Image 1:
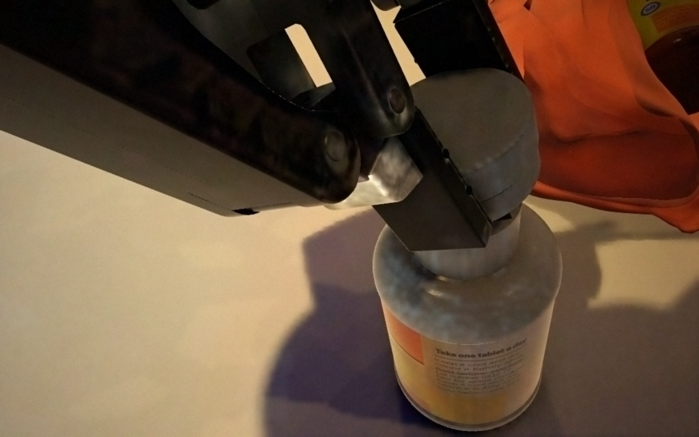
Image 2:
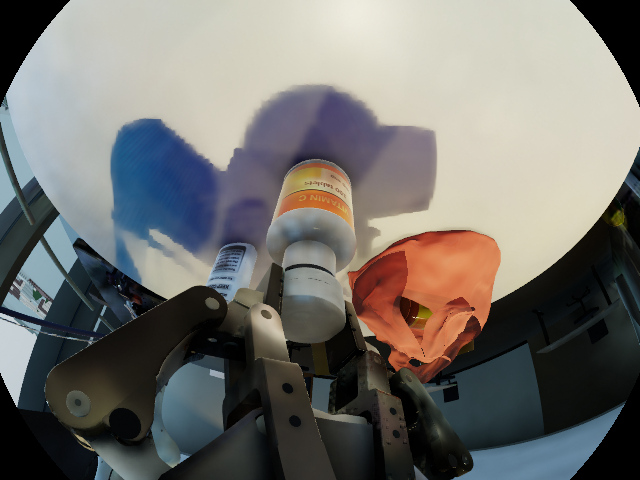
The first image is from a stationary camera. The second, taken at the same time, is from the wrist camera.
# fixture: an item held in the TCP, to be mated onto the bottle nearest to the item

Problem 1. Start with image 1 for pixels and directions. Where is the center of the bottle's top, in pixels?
[462, 197]

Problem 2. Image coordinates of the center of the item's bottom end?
[463, 172]

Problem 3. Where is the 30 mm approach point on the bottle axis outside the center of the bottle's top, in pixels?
[460, 106]

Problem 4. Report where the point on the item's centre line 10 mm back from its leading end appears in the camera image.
[454, 145]

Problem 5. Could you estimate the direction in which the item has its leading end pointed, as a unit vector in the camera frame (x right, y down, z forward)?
[0.37, 0.63, 0.68]

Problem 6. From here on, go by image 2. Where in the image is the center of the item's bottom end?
[307, 294]

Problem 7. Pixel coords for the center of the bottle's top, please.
[307, 281]

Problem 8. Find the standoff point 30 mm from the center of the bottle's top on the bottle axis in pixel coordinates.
[302, 330]

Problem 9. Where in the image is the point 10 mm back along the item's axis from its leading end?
[306, 308]

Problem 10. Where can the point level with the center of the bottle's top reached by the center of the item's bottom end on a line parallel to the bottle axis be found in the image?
[308, 281]

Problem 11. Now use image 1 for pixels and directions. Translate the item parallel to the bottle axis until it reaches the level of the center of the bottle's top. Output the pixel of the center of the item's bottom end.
[463, 195]

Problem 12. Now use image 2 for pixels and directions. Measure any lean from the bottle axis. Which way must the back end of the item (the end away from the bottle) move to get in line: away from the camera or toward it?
Away from the camera

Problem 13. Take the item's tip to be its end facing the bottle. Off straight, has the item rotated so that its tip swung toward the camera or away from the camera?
Away from the camera
